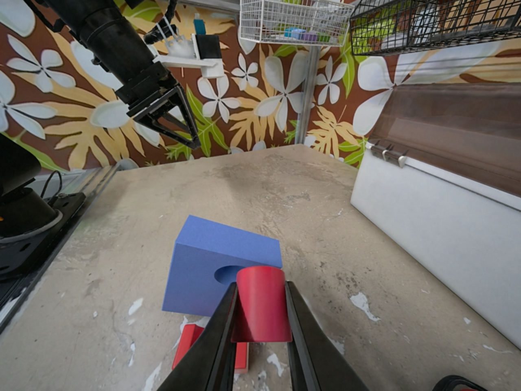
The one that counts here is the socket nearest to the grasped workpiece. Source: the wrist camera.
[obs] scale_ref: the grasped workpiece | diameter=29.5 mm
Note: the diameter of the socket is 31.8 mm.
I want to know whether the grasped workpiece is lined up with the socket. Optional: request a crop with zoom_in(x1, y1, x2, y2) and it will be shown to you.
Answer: zoom_in(160, 150, 370, 360)
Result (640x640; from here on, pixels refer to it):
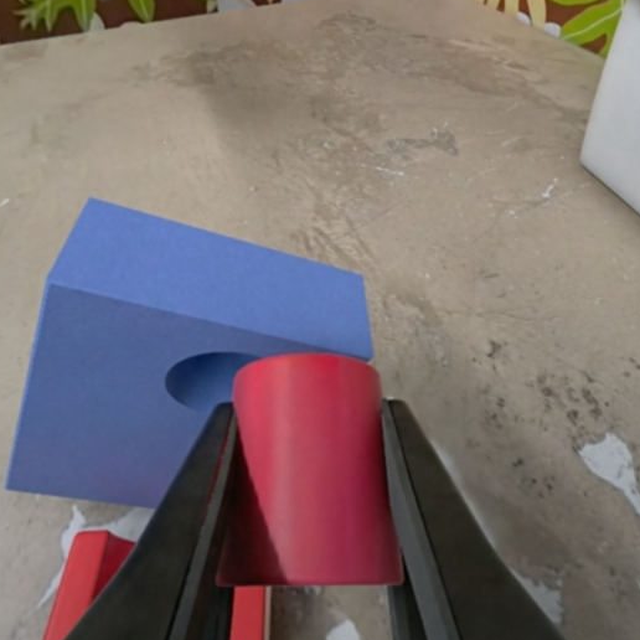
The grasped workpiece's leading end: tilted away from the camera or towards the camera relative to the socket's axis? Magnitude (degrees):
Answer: towards, 11°
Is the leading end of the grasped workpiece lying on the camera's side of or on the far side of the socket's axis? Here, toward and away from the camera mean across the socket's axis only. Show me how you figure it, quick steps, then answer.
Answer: Leading end at [307, 378], socket at [228, 386]
Gap along the axis ≈ 11.3 mm
Pushed straight in, it lands at [306, 327]
Its miss has a component of 61.2 px towards the camera
Scale that way ≈ 2.3 px/mm
Offset = 61.2 / 2.3 = 26.6 mm
Answer: camera's side
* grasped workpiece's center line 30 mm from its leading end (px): [309, 582]
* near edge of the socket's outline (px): [227, 351]
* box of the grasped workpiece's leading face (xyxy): [234, 351, 381, 399]
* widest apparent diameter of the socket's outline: 127 px
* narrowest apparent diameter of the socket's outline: 64 px
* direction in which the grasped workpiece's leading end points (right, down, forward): [-0.01, -0.72, 0.69]
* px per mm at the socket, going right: 4.0
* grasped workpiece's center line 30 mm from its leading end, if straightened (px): [311, 577]
